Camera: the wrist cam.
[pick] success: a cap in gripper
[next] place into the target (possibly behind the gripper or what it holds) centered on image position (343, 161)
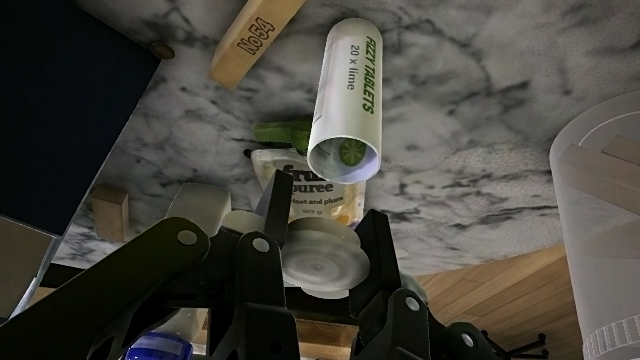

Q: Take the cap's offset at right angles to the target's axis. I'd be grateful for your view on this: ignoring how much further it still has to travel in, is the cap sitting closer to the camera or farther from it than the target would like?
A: farther
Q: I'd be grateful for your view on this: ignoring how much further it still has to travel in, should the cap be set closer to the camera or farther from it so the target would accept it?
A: closer
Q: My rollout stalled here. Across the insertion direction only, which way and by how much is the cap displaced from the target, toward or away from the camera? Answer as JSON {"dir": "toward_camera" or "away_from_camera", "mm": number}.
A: {"dir": "away_from_camera", "mm": 2.0}
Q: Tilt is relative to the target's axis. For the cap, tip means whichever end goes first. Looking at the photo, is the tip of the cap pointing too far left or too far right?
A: It's pointing too far right.
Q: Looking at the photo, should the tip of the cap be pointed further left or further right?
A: It should be pointed further left.
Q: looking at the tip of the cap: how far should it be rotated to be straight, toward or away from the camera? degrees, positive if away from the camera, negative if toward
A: -4°
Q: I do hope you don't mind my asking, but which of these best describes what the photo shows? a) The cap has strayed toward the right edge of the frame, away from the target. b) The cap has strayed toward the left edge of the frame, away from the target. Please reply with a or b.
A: b
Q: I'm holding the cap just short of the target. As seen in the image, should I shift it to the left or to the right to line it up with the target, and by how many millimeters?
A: To the right, 5.3 mm
